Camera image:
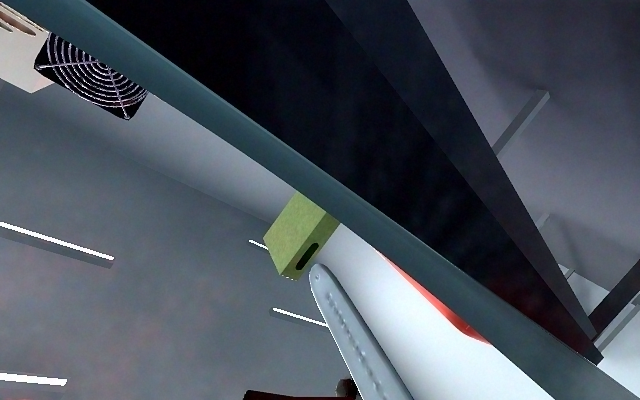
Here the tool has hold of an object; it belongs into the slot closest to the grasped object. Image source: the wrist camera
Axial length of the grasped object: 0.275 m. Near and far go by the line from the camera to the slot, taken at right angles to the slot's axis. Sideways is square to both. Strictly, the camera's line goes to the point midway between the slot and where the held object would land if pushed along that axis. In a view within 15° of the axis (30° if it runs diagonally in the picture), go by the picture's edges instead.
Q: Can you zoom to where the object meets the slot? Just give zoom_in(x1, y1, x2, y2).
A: zoom_in(250, 170, 410, 330)
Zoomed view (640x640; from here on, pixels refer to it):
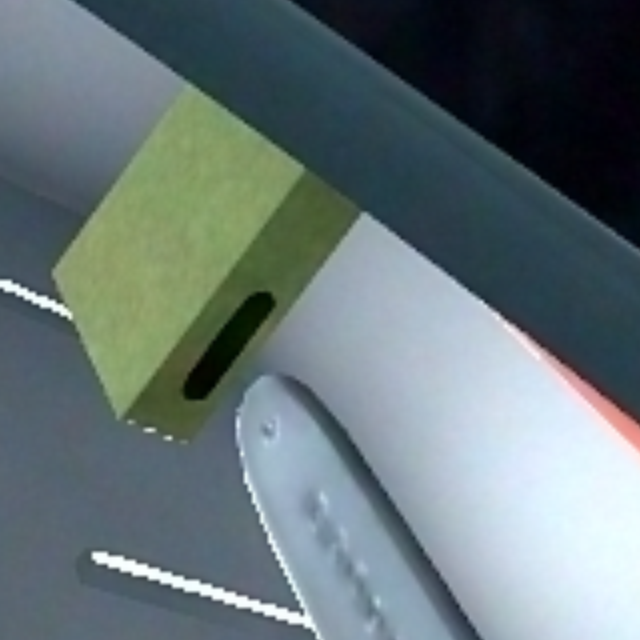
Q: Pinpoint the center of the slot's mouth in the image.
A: (227, 346)
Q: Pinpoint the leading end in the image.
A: (253, 391)
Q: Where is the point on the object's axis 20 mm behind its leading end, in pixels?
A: (296, 468)
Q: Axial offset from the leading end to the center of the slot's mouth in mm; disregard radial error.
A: 17.7 mm
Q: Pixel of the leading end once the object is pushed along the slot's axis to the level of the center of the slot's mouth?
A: (215, 332)
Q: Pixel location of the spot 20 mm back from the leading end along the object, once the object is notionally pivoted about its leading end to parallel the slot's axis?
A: (303, 470)
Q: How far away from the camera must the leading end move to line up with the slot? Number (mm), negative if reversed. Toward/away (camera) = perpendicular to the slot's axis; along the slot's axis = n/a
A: 4.1
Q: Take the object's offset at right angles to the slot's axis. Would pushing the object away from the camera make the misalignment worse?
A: No
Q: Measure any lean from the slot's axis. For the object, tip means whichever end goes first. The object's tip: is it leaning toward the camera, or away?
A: away
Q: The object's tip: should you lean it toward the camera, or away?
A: toward
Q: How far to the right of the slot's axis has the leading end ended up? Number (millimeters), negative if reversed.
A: -0.4
